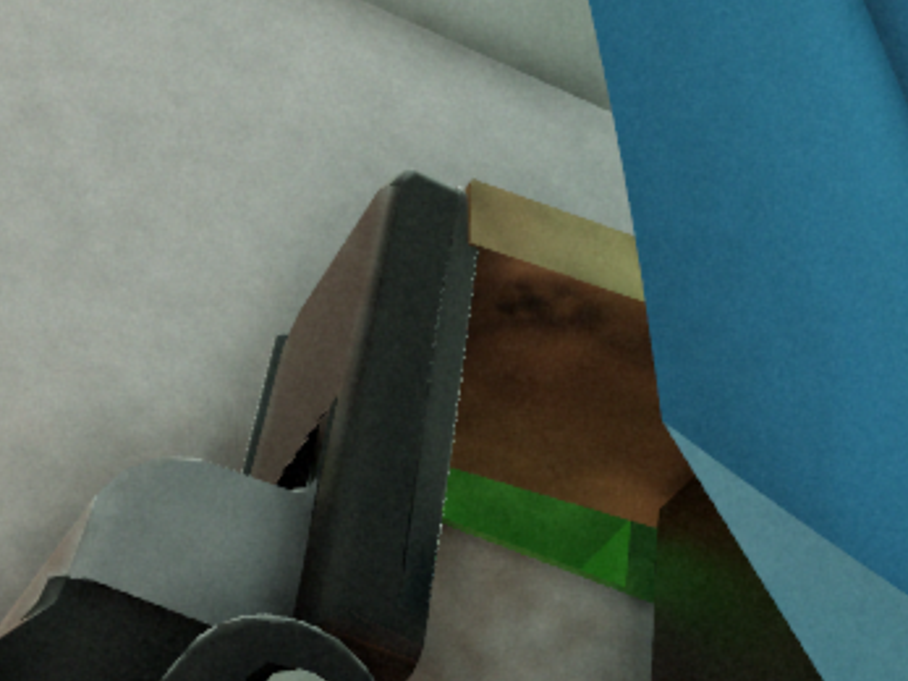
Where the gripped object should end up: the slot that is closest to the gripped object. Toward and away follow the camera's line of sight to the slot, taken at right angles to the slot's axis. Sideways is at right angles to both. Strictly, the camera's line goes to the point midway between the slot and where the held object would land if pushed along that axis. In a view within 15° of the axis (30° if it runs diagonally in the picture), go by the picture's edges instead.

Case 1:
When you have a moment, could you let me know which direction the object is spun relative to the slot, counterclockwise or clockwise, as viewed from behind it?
Counterclockwise
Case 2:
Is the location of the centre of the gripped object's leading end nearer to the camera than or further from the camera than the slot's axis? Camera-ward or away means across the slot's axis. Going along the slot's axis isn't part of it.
further
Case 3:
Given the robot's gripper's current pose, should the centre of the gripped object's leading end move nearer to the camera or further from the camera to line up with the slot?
nearer
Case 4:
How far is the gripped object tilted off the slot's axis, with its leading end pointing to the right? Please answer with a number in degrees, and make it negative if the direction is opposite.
-1
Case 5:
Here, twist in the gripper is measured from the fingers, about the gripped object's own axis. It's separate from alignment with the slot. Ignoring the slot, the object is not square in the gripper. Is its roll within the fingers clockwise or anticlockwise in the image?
Anticlockwise
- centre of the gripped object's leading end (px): [494, 449]
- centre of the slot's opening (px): [463, 488]
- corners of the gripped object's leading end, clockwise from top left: [328, 367], [652, 466], [654, 527], [322, 429]
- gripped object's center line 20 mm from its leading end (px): [626, 306]
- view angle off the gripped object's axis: 42°
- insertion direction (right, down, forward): [-0.45, 0.63, 0.63]
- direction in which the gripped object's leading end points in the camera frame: [-0.47, 0.62, 0.63]
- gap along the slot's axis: 3.8 mm
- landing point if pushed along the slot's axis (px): [473, 473]
